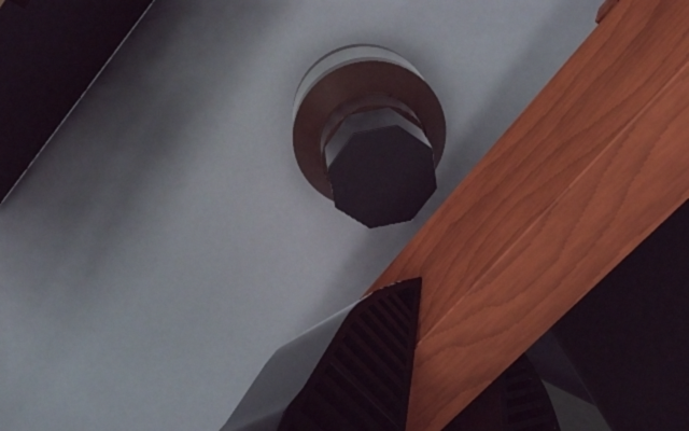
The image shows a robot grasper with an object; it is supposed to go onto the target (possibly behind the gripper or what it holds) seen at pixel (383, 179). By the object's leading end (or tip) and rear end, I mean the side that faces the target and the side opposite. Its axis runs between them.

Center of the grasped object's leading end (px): [392, 256]
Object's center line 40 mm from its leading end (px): [433, 382]
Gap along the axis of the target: 33 mm
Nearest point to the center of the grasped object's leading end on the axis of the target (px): [400, 230]
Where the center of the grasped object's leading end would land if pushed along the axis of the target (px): [376, 202]

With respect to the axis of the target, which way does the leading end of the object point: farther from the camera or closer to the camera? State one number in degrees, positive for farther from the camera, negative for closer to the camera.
-10

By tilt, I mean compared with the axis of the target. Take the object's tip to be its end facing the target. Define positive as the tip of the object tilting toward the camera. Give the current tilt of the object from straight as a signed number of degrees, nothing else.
10

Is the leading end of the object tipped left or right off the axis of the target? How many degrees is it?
Left, 1°

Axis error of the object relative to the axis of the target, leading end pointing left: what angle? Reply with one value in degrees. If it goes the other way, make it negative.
1

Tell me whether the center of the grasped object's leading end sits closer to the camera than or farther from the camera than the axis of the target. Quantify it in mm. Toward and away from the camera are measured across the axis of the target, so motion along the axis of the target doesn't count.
Farther, 6 mm
